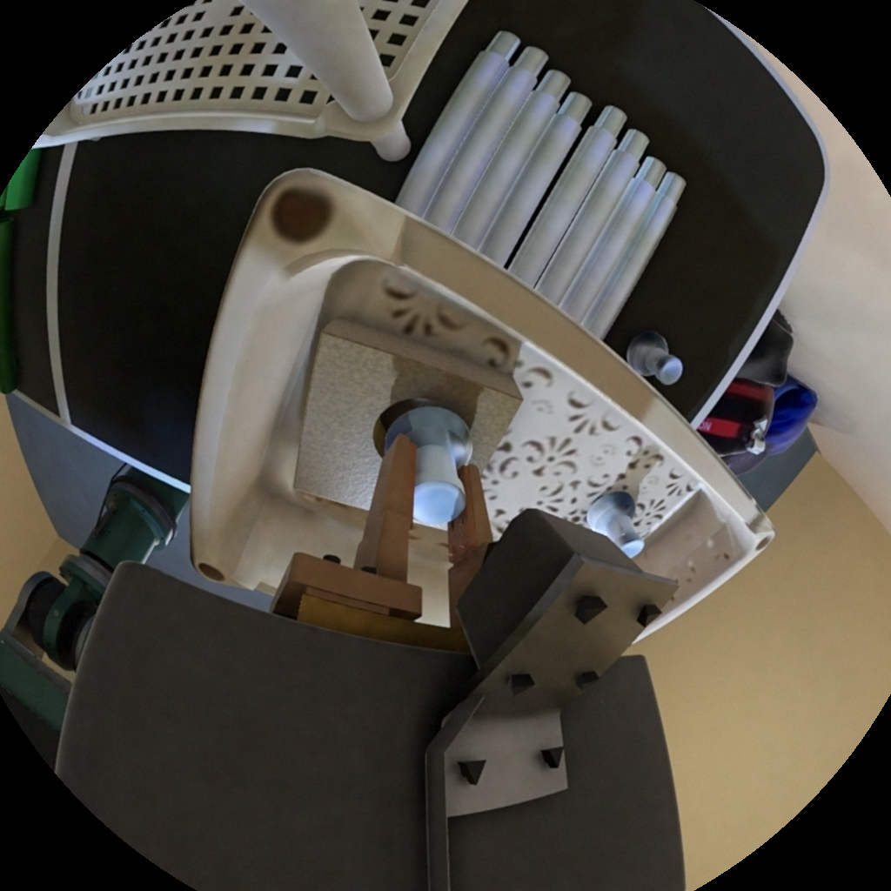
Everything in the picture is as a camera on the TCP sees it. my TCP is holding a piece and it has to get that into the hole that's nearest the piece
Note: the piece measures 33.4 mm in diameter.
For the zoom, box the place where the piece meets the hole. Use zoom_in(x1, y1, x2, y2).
zoom_in(340, 350, 520, 530)
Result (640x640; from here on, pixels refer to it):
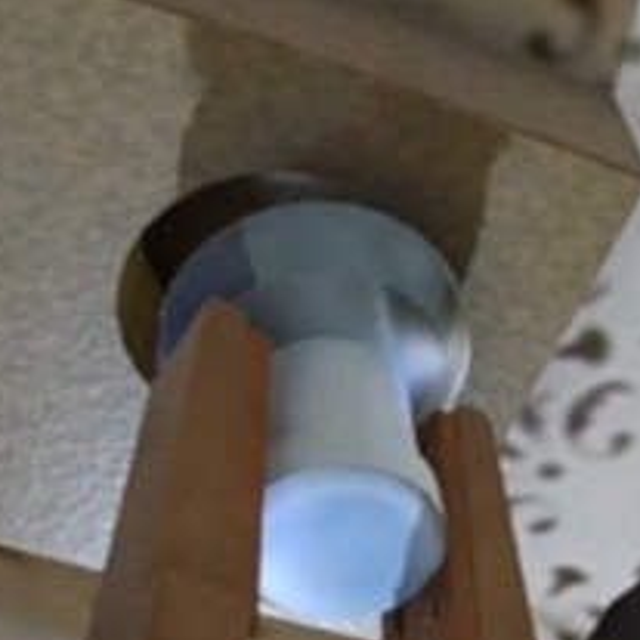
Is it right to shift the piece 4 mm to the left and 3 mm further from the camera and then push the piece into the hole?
Not yet. Swing the piece's rear end 4.7° to the left, pivoting on its leading end. Then make that move, and slide it straight in.
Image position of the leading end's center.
(312, 337)
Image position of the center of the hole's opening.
(277, 317)
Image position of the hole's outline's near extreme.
(283, 171)
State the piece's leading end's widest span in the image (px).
303 px
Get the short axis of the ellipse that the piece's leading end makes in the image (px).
250 px
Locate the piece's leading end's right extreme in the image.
(463, 337)
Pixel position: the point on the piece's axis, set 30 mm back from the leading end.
(335, 524)
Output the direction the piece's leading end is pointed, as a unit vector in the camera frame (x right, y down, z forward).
[-0.11, -0.57, 0.82]
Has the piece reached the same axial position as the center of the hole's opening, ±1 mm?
no
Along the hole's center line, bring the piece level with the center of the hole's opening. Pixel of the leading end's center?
(313, 301)
